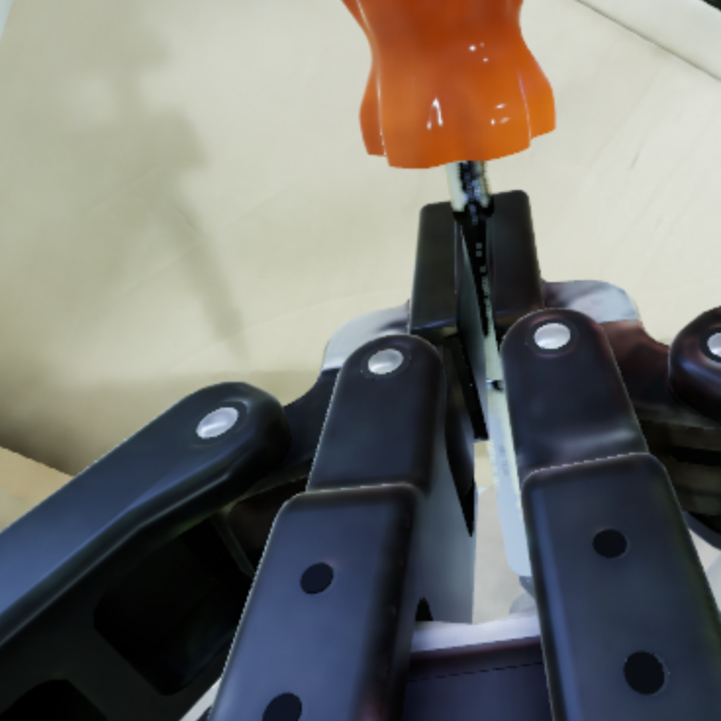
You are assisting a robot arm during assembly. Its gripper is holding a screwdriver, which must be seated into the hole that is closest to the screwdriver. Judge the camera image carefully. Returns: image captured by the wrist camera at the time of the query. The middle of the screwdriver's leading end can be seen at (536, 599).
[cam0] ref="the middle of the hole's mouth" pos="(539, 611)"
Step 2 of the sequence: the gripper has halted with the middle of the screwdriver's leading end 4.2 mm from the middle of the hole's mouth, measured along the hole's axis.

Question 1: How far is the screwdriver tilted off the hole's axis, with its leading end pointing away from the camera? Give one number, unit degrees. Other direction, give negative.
+10

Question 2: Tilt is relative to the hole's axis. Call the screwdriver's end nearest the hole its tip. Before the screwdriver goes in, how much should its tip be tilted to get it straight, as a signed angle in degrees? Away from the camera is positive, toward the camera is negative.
-10°

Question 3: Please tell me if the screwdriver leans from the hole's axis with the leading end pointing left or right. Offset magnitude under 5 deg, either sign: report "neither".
neither

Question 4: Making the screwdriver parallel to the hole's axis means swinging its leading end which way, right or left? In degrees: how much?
0 deg

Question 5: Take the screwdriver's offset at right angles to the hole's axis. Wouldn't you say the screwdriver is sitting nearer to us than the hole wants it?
Yes
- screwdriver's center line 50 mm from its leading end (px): (507, 417)
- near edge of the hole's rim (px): (543, 635)
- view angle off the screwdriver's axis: 38 deg
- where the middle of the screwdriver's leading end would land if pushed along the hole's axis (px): (539, 614)
